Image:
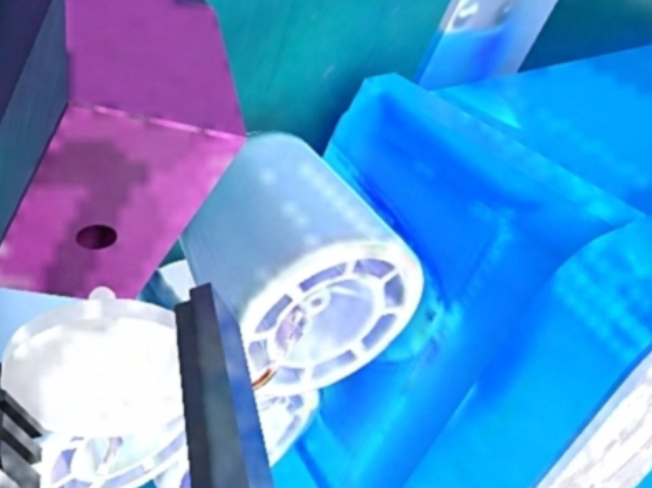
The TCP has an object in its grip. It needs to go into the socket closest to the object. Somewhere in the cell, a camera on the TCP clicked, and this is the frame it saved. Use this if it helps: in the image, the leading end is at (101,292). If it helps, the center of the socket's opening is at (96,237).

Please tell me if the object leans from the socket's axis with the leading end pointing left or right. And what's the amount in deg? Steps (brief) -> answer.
Leading end at (101,292)
10 mm back along its center line: (103,345)
If it were straight, that would be at (105,349)
The difference has a component of 1.1 px left
At about 6.18 px/mm, that's 1.1 / 6.18 = 0.2 mm
Its rear end leans asin(0.2 / 10) = 1° that way, so its leading end points right
=> right, 1°
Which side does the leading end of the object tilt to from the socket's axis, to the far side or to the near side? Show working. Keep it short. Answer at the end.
If it were straight, the object would be seen about 59° from end-on
It's seen about 54° from end-on
Its rear end leans 59 - 54 = 5° to the near side, so its leading end points to the far side
=> far side
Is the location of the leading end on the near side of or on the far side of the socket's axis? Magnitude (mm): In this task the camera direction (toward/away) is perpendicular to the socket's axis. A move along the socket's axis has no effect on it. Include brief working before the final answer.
Leading end at (101,292), socket at (96,237)
Gap along the axis ≈ 9.7 mm
Pushed straight in, it lands at (99,243)
Its miss has a component of 6.2 px to the far side
Scale that way ≈ 3.23 px/mm
Offset = 6.2 / 3.23 = 1.9 mm
=> far side, 1.9 mm
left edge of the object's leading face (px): (88,293)
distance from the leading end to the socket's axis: 2.0 mm
